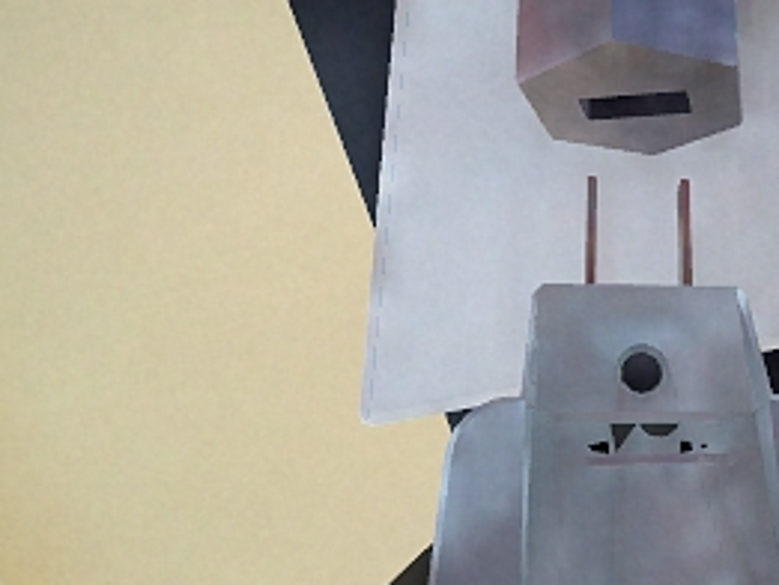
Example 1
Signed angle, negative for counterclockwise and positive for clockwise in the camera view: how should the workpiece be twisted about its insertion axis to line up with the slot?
-13.2°
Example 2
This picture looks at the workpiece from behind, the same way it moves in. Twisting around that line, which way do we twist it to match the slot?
Counterclockwise.
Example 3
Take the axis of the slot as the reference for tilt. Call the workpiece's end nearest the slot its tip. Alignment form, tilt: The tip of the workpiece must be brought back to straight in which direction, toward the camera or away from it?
The tip must be brought back 1.7° toward the camera.
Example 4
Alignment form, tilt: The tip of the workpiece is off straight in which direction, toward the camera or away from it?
The tip is off straight by 1.7° away from the camera.
